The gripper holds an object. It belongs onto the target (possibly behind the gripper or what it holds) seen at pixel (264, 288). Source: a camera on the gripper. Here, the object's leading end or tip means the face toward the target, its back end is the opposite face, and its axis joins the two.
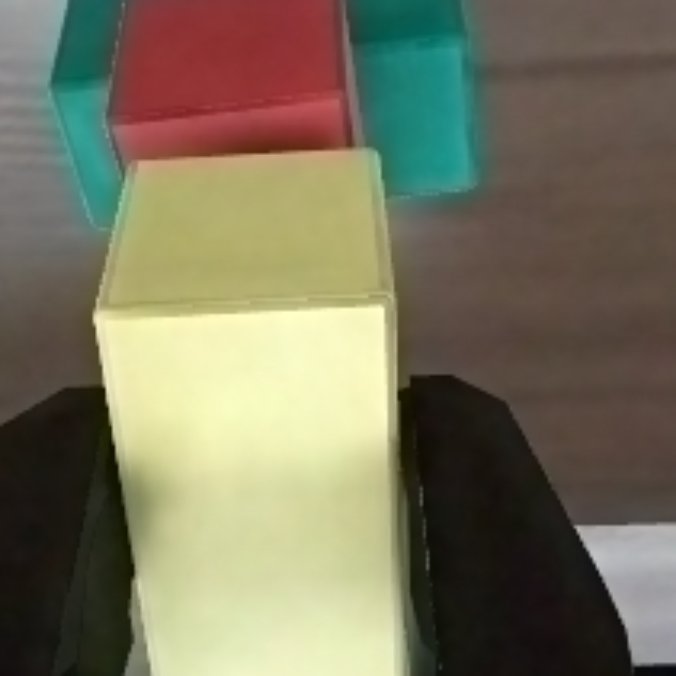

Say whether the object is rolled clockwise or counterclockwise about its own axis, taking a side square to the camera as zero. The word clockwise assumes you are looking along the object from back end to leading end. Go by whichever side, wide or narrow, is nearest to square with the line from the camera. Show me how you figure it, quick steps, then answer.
Across its leading end, its midline runs from [154, 373] to [383, 362]
Square to the camera, that would run from [153, 367] to [383, 368]
So it's rolled about 4° counterclockwise
So: Counterclockwise

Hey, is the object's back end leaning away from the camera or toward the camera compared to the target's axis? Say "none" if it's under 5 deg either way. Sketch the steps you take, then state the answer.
If it were straight, the object would be seen about 49° from end-on
It's seen about 39° from end-on
Its back end leans 49 - 39 = 10° toward the camera, so its leading end points away from the camera
So: Toward

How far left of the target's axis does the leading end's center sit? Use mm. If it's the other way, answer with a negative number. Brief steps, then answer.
Leading end at [268, 367], target at [264, 288]
Gap along the axis ≈ 13.5 mm
Pushed straight on, it lands at [269, 288]
Its miss has a component of 5.2 px right
Scale that way ≈ 7.65 px/mm
Offset = 5.2 / 7.65 = 0.7 mm
So: -0.7

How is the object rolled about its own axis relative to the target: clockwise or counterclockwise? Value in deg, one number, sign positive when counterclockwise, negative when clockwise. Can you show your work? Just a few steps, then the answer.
Across its leading end, its midline runs from [154, 373] to [383, 362]
Matched to the target, that would run from [155, 381] to [383, 354]
So it's rolled about 5° clockwise
So: -5
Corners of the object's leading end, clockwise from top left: [125, 158], [378, 145], [388, 542], [178, 551]
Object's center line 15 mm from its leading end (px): [268, 452]
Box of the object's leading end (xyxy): [125, 145, 388, 551]
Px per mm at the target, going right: 7.7
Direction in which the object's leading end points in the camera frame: [-0.01, -0.50, 0.87]
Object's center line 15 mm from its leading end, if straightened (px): [268, 468]
